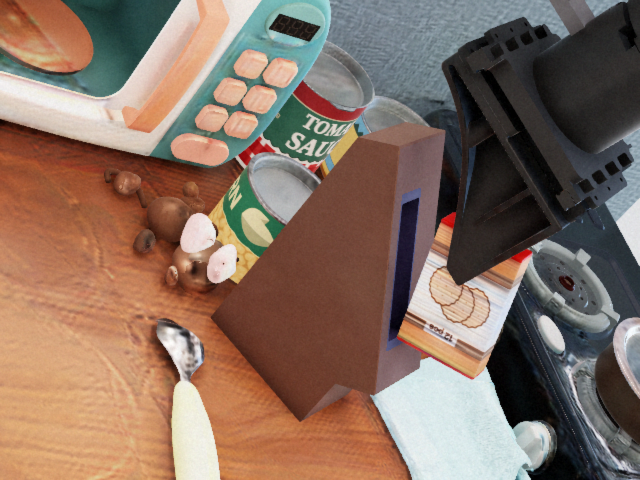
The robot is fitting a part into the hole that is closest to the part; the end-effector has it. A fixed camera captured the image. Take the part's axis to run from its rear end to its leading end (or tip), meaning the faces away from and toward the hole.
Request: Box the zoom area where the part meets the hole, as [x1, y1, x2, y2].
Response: [280, 130, 540, 390]
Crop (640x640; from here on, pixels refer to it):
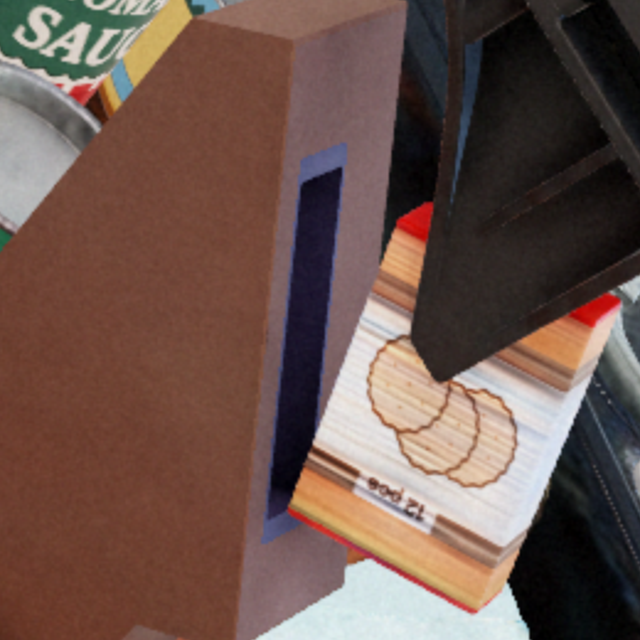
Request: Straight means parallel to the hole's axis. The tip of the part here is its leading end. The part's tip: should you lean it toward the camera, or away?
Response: away
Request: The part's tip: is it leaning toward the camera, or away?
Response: toward
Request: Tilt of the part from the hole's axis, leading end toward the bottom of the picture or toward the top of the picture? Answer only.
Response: Up
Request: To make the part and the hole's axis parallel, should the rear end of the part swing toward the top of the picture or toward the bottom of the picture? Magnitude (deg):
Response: 13 deg up
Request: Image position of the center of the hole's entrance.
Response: [304, 344]
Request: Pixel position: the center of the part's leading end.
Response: [355, 358]
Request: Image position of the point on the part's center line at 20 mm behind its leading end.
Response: [434, 400]
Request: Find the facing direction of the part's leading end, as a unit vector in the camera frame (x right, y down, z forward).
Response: [-0.83, -0.45, 0.33]
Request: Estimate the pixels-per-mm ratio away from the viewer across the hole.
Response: 2.0
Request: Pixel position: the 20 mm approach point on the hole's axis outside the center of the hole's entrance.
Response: [385, 366]
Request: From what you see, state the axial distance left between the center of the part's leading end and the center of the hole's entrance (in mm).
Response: 12.6
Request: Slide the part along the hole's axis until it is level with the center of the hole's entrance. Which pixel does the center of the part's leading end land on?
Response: [304, 344]
